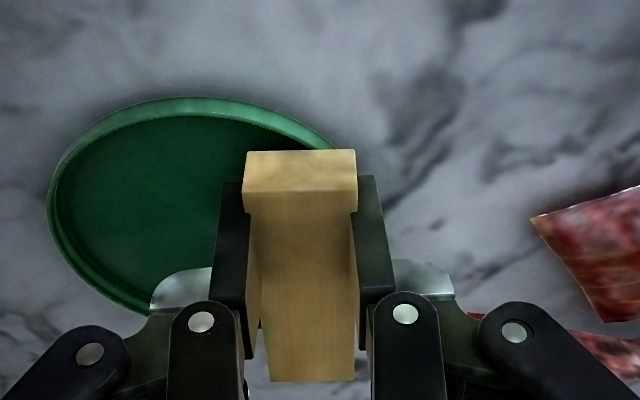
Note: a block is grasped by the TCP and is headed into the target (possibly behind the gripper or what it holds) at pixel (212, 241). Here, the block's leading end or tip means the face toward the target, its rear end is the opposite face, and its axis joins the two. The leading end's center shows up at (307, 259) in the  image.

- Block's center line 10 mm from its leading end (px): (306, 288)
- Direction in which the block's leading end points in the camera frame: [0.00, -0.67, 0.74]
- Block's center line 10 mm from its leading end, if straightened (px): (307, 289)
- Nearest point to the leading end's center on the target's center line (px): (211, 249)

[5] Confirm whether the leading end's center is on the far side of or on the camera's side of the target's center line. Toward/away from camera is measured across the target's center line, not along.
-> Far side

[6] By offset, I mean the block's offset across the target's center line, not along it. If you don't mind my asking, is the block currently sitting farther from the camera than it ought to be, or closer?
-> farther

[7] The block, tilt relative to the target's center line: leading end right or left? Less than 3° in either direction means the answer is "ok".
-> ok

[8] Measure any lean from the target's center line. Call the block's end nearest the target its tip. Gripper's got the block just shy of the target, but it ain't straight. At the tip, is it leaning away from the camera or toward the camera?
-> Away
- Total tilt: 2.6°
